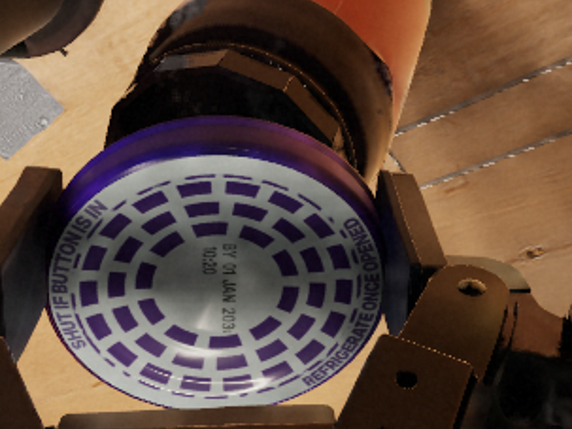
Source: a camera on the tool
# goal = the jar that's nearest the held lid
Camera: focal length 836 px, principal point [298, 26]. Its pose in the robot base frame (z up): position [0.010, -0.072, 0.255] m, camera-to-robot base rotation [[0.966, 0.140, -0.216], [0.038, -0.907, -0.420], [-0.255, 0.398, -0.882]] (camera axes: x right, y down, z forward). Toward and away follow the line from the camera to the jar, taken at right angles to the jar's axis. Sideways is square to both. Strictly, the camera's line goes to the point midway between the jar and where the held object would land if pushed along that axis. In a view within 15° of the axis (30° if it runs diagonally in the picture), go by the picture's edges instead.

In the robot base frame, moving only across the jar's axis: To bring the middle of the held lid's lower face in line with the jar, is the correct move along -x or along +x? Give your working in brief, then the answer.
Move right ≈ -8.2 mm, along [0.92, -0.40, 0.00]
Move farther from the camera ≈ 7.4 mm, along [-0.40, -0.92, 0.00]
x: -8.2 × 0.92 + 7.4 × -0.4 = -10.5 mm
Answer: -x
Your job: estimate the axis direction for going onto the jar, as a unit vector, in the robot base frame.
[0.00, 0.00, -1.00]
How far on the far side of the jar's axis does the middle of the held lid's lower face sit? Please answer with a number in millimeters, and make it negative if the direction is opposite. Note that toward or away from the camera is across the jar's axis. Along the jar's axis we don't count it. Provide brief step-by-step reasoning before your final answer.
Leading end at [219, 259], jar at [219, 180]
Gap along the axis ≈ 29.6 mm
Pushed straight on, it lands at [263, 175]
Its miss has a component of 25.4 px closer to the camera
Scale that way ≈ 3.43 px/mm
Offset = 25.4 / 3.43 = 7.4 mm
Answer: -7.4
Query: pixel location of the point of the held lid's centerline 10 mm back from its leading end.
[217, 295]
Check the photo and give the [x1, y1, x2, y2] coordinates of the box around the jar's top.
[102, 66, 345, 282]
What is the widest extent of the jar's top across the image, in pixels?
255 px
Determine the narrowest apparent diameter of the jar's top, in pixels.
200 px
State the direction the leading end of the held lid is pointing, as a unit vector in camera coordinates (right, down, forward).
[-0.06, -0.43, 0.90]
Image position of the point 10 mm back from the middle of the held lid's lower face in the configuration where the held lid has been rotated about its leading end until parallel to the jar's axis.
[201, 293]
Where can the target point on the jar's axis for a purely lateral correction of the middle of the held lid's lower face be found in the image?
[170, 262]
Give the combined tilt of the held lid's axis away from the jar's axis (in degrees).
18°
